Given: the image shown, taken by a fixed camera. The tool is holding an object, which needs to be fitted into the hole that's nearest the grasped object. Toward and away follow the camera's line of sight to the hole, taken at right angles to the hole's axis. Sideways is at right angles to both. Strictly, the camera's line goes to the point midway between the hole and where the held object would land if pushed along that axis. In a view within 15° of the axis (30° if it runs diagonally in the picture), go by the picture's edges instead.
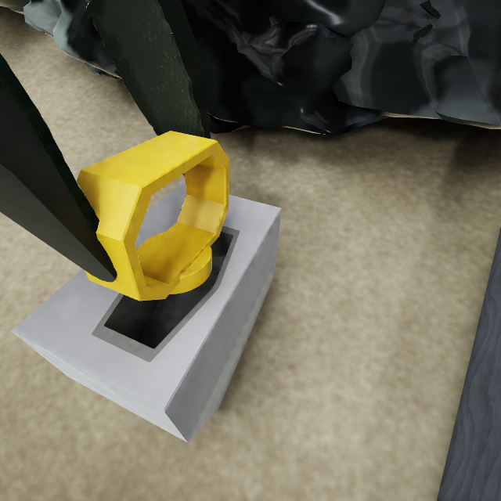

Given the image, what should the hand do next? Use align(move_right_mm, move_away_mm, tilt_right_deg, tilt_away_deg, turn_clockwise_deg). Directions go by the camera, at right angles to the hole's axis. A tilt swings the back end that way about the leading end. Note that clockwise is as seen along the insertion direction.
align(0.1, 0.3, -5, -4, 0)
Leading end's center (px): [176, 267]
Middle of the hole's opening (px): [178, 273]
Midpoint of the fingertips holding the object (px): [173, 230]
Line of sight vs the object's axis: 47°
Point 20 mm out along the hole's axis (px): [166, 230]
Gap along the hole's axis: 4 mm
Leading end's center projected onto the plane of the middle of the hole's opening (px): [178, 274]
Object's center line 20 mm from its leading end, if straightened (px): [163, 221]
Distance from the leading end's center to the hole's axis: 0 mm
